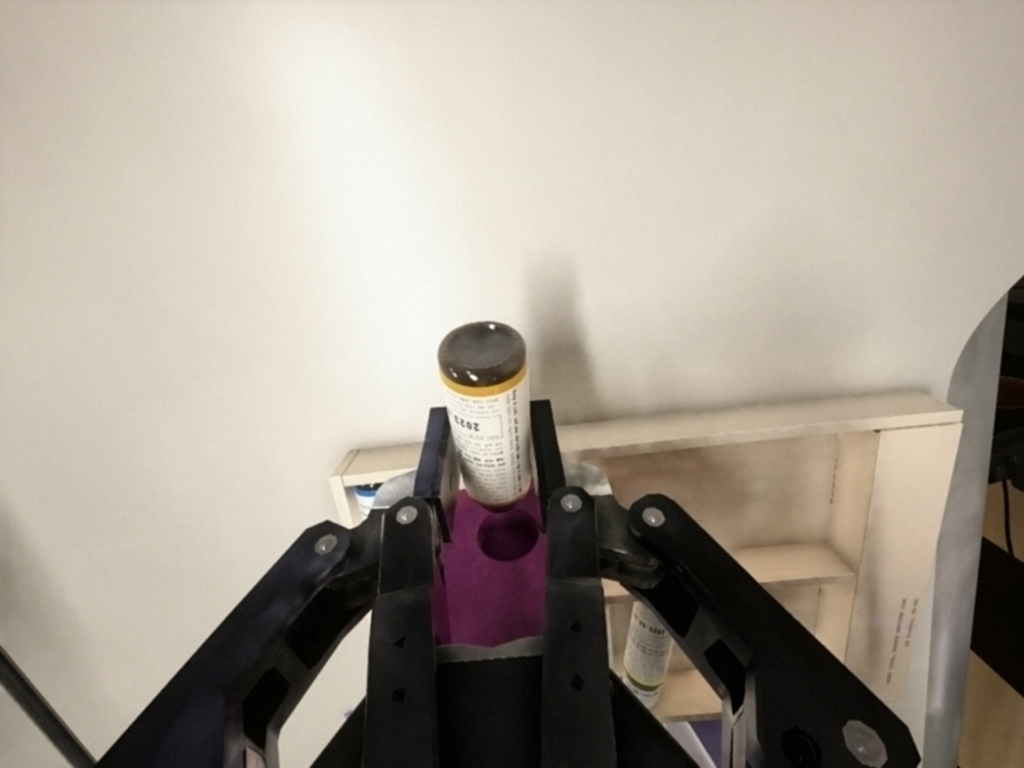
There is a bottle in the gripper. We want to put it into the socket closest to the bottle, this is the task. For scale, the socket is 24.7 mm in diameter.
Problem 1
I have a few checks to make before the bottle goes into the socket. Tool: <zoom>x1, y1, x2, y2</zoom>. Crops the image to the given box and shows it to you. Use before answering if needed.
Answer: <zoom>270, 180, 700, 610</zoom>
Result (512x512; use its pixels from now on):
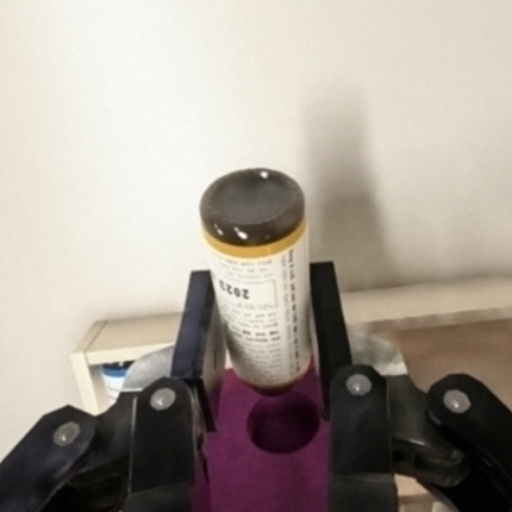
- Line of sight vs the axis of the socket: 38°
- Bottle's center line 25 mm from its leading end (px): (267, 323)
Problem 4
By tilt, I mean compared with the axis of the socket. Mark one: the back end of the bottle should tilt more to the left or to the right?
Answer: left
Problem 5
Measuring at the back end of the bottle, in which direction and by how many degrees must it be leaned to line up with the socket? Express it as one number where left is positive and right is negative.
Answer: +2°
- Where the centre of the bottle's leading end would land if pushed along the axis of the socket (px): (282, 420)
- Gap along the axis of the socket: 23.2 mm
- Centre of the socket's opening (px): (283, 420)
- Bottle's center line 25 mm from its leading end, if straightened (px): (260, 312)
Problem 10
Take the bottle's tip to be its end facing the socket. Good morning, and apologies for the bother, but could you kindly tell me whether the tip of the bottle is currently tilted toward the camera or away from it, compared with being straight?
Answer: Away
